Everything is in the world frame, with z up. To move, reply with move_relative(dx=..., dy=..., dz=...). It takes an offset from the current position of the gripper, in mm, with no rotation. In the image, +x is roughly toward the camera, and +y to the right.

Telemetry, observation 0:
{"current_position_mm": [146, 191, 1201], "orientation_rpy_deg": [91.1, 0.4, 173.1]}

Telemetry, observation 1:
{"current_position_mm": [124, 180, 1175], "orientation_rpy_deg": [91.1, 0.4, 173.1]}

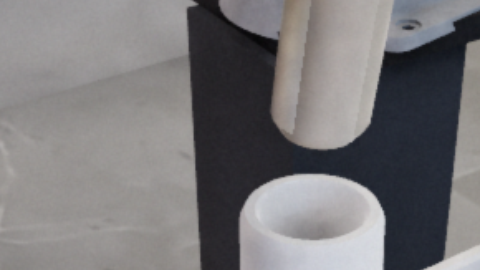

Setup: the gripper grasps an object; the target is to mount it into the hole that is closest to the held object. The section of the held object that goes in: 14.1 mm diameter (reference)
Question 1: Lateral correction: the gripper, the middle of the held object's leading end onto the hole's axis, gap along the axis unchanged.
move_relative(dx=-1, dy=0, dz=0)
